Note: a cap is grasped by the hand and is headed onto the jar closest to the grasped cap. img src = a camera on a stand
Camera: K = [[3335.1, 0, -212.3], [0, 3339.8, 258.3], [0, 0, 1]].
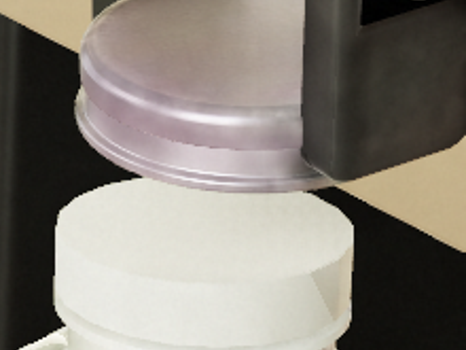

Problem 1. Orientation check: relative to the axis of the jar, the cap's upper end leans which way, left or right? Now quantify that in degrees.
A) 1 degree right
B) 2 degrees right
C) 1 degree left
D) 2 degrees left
D
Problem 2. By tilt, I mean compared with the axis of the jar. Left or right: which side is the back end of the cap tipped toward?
Left
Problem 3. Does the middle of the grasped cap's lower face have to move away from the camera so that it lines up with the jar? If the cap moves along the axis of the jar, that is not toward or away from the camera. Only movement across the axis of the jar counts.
Yes
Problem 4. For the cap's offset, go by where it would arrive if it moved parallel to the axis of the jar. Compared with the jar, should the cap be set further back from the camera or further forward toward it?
Further back
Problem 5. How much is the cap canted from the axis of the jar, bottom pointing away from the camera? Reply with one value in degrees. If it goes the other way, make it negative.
6
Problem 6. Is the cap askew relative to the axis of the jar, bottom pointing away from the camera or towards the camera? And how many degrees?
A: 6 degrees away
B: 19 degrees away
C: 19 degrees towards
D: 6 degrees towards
A
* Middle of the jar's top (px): [204, 226]
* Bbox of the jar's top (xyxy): [57, 174, 354, 283]
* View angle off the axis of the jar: 68 degrees
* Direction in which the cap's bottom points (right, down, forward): [0.06, 0.88, 0.47]
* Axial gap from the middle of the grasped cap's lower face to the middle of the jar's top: 17 mm
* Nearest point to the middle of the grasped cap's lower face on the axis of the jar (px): [209, 106]
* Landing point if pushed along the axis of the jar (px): [244, 237]
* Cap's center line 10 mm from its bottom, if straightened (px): [253, 41]
